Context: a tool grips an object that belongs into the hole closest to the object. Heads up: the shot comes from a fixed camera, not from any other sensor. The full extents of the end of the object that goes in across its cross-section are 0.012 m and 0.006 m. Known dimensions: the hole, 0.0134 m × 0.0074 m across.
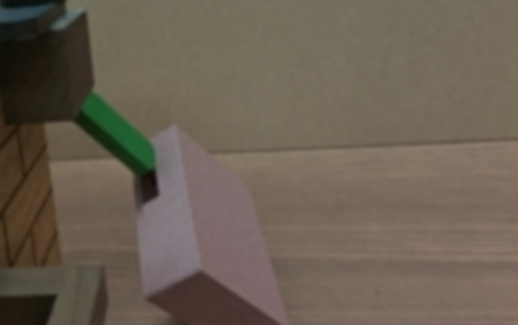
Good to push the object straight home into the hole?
No. Swing the object's back end 2.8° toward the bottom of the picture and 4.0° to the near side, pivoting on its leading end. Roll it 6.3° counterclockwise, as seen from its back end. Shift the object 5.8 mm toward the bottom of the picture and 2.1 mm to the near side. Then push it straight in.
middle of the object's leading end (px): [149, 163]
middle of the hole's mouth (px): [149, 184]
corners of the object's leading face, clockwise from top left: [143, 155], [156, 149], [155, 171], [141, 178]
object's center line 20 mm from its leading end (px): [112, 131]
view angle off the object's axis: 54.3°
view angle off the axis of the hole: 49.0°
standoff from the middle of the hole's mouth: 3.7 mm
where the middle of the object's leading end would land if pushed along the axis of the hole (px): [155, 168]
